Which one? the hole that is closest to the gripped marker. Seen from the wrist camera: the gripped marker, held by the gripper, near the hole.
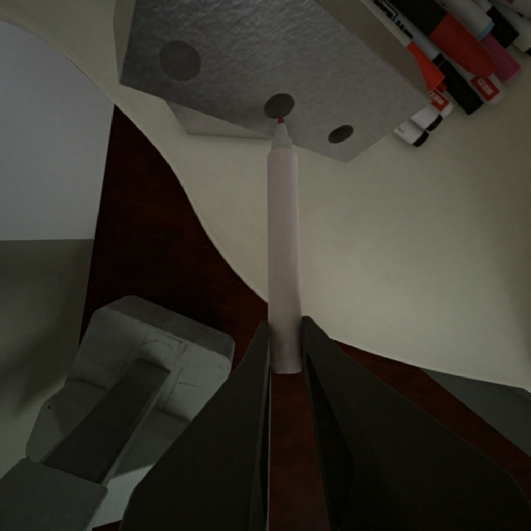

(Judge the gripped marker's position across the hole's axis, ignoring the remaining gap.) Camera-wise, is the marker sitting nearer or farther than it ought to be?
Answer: farther

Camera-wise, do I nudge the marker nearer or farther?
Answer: nearer

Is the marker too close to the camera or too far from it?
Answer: Too far

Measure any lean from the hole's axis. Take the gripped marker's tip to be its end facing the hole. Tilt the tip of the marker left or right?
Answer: Left

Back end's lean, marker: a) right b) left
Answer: b

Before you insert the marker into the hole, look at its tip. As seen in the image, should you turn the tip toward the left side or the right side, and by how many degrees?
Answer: The left side, 11 degrees

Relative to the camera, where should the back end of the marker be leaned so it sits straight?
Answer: Away from the camera

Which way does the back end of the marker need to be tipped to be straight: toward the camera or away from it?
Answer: The back end needs to be tipped away from the camera.

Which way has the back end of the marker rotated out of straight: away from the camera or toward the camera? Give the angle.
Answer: Toward the camera, 3°
